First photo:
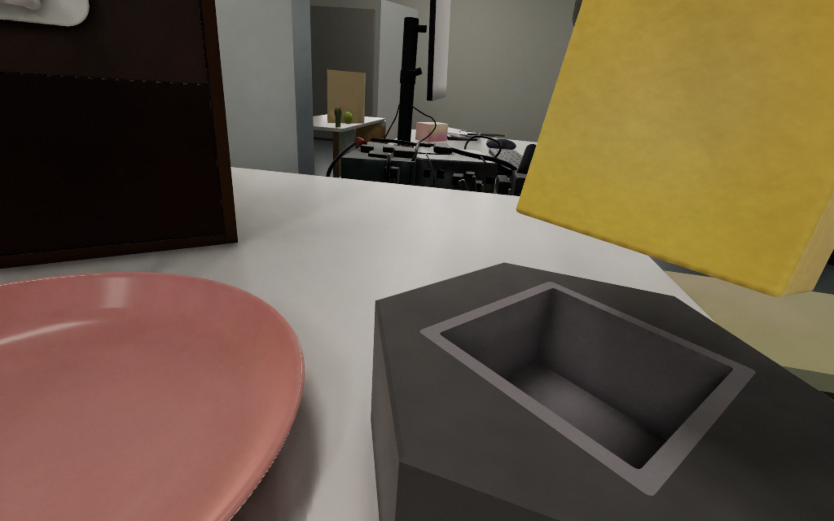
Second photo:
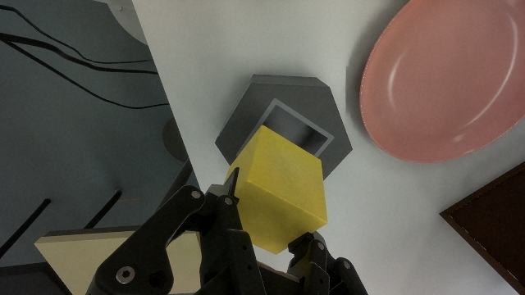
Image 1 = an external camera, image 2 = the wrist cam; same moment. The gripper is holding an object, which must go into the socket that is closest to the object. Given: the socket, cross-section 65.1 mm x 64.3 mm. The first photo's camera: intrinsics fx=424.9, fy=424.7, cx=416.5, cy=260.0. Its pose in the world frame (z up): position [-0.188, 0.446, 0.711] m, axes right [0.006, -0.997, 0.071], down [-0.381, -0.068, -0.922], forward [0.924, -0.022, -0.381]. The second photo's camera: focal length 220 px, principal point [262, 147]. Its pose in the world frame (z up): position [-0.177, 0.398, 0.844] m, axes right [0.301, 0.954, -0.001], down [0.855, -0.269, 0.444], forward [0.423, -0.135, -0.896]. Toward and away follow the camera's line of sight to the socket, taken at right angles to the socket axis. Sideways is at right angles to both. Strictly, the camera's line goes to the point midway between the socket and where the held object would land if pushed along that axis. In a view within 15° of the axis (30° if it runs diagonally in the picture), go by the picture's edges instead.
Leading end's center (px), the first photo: [661, 252]
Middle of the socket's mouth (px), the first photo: [582, 350]
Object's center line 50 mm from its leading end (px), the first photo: [740, 61]
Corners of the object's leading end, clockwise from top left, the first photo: [513, 211], [604, 229], [811, 293], [779, 299]
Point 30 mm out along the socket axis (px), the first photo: [605, 262]
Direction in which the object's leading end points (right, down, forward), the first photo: [-0.26, 0.94, 0.23]
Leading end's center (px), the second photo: [273, 163]
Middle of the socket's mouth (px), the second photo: [284, 146]
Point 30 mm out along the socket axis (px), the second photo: [287, 160]
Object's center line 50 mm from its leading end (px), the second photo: [266, 210]
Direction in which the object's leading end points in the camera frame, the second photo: [0.14, -0.61, 0.78]
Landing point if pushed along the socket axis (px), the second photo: [271, 145]
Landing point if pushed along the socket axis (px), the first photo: [627, 361]
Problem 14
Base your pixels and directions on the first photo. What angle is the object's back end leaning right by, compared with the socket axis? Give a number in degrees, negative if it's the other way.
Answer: 5.1
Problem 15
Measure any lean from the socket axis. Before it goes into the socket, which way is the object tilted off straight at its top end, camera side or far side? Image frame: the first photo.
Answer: Far side
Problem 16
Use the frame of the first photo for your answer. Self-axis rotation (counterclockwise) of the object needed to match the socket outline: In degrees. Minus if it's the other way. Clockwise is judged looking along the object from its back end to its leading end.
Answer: -0.3
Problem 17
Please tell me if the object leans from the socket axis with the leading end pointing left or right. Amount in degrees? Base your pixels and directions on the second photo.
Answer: Right, 9.4 degrees
